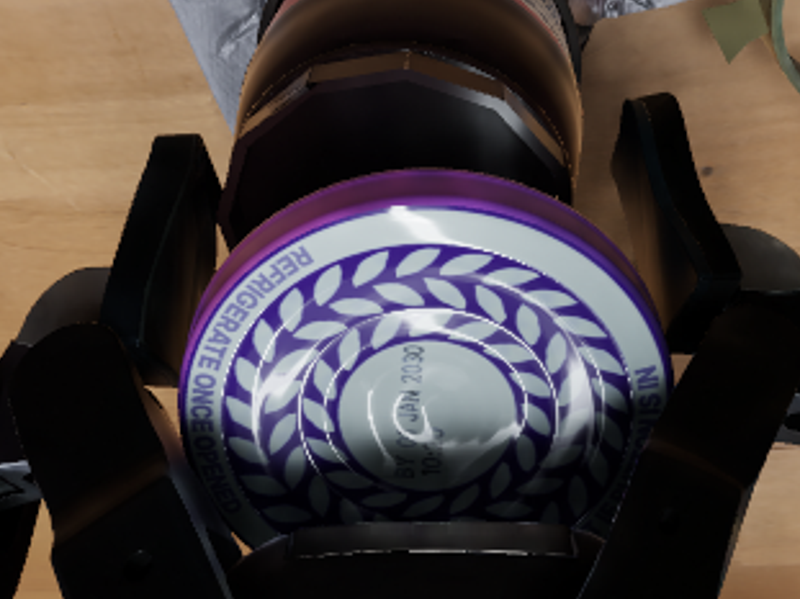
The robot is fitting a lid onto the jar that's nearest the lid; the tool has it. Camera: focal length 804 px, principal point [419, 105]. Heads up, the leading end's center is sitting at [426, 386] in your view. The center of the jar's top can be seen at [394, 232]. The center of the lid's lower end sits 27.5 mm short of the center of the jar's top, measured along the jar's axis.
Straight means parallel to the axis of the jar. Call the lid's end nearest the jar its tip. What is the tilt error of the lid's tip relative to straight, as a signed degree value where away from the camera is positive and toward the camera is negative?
+8°

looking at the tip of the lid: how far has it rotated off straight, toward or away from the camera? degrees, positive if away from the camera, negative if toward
+8°

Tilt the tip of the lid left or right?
Right

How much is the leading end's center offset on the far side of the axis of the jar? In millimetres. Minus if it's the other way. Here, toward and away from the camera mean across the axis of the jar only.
5.8

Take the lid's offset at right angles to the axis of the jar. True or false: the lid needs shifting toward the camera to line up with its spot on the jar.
True
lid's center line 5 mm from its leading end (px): [427, 410]
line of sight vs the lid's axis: 38 degrees
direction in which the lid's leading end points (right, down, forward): [-0.01, -0.32, 0.95]
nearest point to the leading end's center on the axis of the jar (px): [378, 350]
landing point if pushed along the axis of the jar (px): [433, 264]
